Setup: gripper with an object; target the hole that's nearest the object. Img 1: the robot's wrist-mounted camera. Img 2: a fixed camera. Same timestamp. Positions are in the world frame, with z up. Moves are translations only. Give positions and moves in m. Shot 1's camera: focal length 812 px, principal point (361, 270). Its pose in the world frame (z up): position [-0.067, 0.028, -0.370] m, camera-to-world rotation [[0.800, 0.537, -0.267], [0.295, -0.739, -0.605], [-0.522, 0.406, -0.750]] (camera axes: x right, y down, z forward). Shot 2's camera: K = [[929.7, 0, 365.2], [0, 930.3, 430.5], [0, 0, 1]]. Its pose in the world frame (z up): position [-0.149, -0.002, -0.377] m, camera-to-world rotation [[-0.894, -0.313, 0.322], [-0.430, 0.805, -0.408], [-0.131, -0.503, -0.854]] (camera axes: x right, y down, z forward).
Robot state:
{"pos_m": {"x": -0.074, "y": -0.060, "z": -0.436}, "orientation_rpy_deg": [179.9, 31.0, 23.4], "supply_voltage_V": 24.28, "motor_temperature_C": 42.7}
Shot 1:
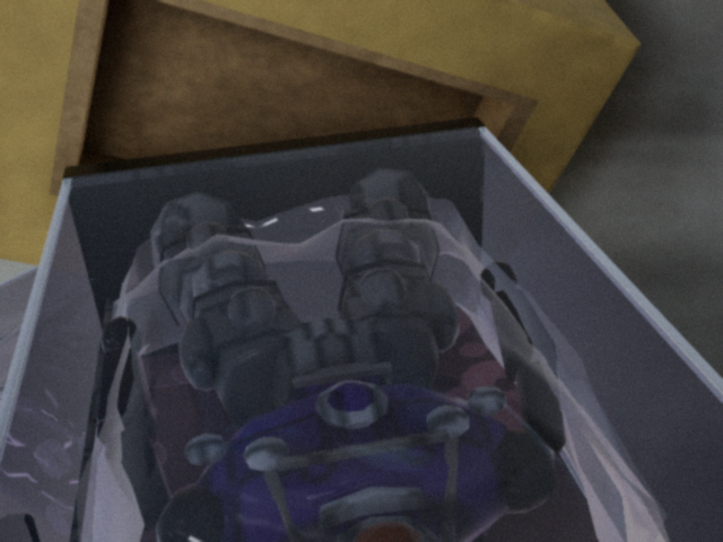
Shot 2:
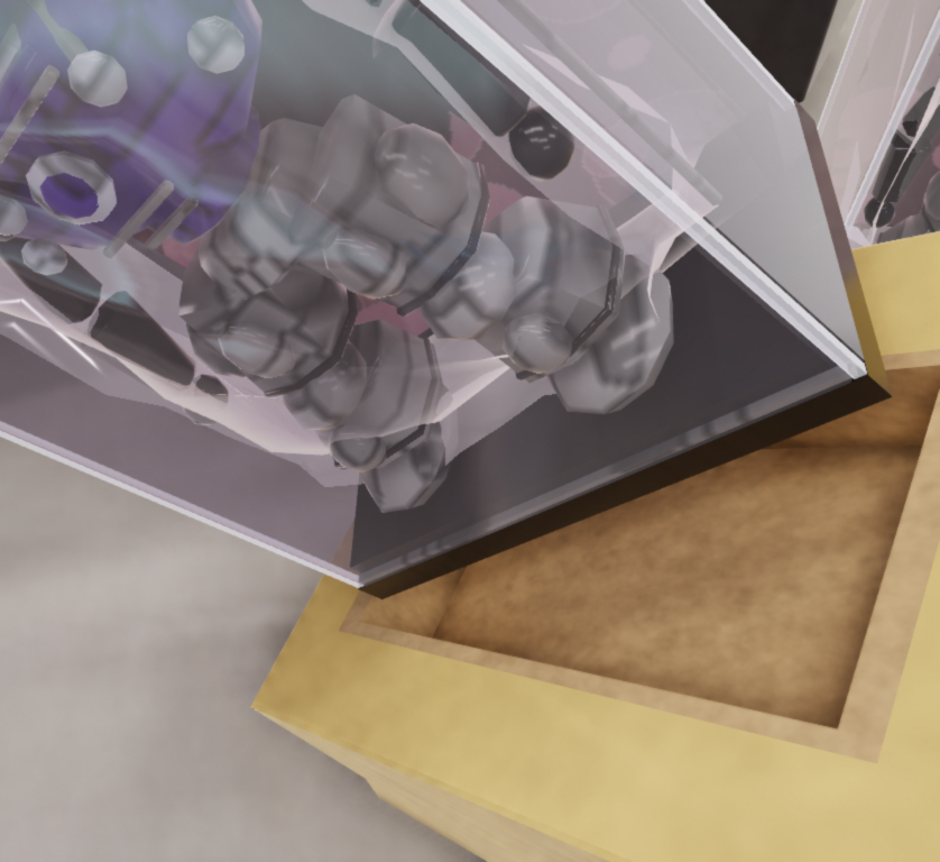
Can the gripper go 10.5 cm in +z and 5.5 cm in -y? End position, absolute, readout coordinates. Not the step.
{"x": -0.074, "y": -0.115, "z": -0.331}
